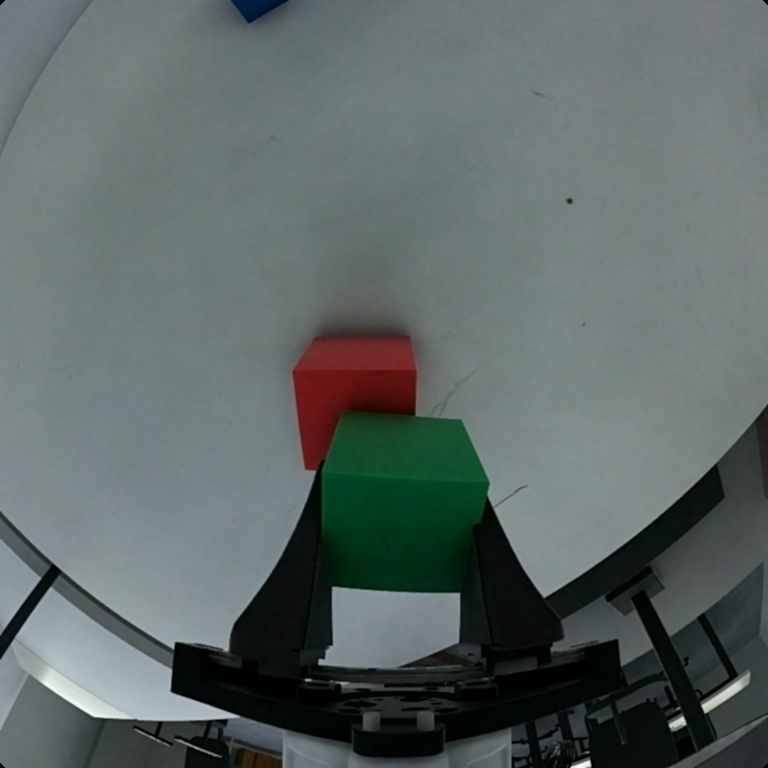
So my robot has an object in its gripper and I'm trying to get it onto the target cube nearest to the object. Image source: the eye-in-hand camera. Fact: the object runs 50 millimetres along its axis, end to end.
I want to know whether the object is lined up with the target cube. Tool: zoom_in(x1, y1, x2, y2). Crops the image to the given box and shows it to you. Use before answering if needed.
zoom_in(200, 220, 580, 600)
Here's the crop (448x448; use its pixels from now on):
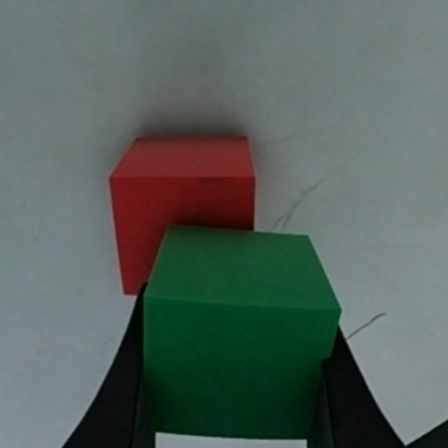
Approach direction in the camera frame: [0.01, -0.39, 0.92]
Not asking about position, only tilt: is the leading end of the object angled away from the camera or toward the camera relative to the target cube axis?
Away
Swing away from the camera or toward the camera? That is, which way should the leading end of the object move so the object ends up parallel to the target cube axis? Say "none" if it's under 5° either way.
Toward
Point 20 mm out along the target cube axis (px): (178, 272)
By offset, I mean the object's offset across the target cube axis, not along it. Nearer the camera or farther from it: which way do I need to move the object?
Nearer the camera.
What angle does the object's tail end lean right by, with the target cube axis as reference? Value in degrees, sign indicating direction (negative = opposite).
-1
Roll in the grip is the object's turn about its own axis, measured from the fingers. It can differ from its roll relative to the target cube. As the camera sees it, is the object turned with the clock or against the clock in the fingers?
with
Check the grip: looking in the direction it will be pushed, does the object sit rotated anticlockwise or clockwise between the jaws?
It sits rotated clockwise between the jaws.
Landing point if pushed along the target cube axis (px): (232, 285)
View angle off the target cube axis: 30°
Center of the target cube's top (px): (183, 241)
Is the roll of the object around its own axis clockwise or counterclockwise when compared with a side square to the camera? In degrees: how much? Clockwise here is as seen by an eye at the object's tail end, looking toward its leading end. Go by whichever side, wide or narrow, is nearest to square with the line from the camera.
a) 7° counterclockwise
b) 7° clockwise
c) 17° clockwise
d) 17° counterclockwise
b
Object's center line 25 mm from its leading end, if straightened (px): (233, 335)
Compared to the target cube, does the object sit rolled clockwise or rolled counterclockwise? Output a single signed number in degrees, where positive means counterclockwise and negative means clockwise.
-5
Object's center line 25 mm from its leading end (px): (233, 329)
